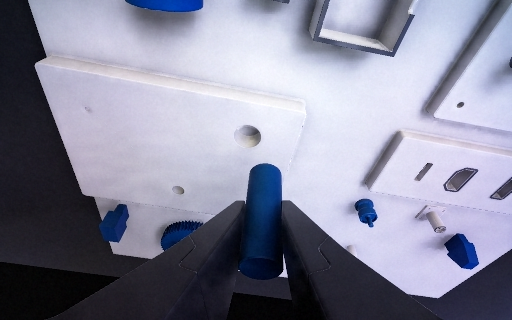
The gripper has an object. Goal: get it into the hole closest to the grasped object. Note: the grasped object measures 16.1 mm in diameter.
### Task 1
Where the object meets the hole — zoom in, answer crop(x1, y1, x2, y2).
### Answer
crop(130, 80, 370, 320)
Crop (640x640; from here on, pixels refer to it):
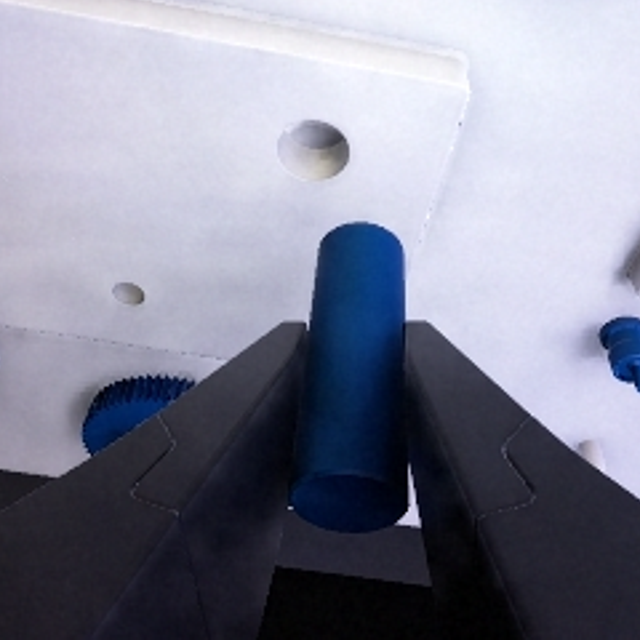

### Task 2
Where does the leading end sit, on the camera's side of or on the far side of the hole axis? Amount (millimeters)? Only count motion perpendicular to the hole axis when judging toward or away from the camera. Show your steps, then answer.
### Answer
Leading end at [361, 253], hole at [313, 152]
Gap along the axis ≈ 36.8 mm
Pushed straight in, it lands at [364, 144]
Its miss has a component of 12.2 px towards the camera
Scale that way ≈ 3.62 px/mm
Offset = 12.2 / 3.62 = 3.4 mm
Answer: Camera's side, 3.4 mm
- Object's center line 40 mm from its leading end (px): [351, 443]
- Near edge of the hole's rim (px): [314, 120]
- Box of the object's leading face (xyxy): [318, 220, 404, 283]
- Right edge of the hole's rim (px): [349, 155]
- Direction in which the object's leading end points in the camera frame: [0.06, -0.63, 0.77]
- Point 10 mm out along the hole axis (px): [309, 177]
